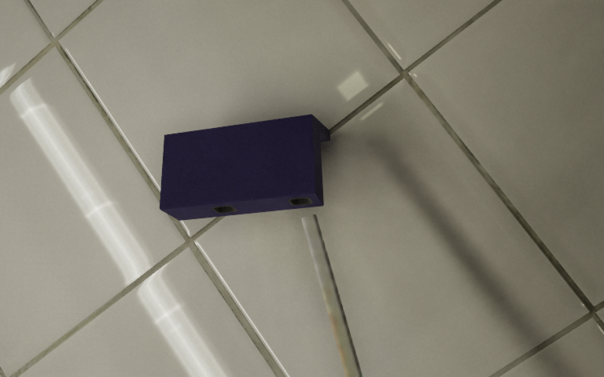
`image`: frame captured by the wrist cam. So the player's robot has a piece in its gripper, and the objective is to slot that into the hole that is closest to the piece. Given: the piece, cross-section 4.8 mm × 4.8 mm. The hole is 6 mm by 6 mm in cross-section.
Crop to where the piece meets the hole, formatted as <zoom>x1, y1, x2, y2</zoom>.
<zoom>260, 170, 370, 280</zoom>
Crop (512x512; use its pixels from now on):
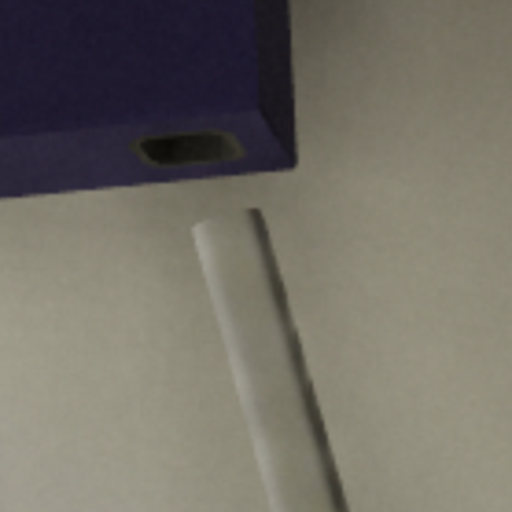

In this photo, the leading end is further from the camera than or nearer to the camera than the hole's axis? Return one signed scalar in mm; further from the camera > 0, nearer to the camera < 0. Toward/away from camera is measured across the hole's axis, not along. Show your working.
Leading end at (229, 226), hole at (187, 148)
Gap along the axis ≈ 5.1 mm
Pushed straight in, it lands at (226, 155)
Its miss has a component of 8.4 px further from the camera
Scale that way ≈ 4.47 px/mm
Offset = 8.4 / 4.47 = 1.9 mm
So: +1.9

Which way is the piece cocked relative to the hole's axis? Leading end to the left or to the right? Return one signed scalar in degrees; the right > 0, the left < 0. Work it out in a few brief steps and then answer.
Leading end at (229, 226)
10 mm back along its center line: (267, 361)
If it were straight, that would be at (235, 369)
The difference has a component of 32.7 px to the right
At about 15.05 px/mm, that's 32.7 / 15.05 = 2.2 mm
Its back end leans asin(2.2 / 10) = 13° that way, so its leading end points to the left
So: -13

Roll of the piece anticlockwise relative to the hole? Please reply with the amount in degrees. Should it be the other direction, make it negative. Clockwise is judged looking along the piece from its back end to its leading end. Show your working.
Across its leading end, its midline runs from (195, 237) to (262, 215)
Matched to the hole, that would run from (196, 237) to (262, 215)
So it's rolled about 2° clockwise
So: -2

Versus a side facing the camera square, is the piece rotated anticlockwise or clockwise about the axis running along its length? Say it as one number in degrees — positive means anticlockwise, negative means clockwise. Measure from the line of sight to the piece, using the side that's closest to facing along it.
+5

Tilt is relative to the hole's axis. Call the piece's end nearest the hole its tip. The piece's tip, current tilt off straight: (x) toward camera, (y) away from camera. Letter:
y

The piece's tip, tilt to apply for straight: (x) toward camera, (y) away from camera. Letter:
x

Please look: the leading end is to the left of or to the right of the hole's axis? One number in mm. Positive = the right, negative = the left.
+2.6

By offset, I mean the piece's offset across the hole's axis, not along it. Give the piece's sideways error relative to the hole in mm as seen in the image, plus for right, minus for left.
+2.6 mm
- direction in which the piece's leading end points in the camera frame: [-0.25, -0.88, 0.41]
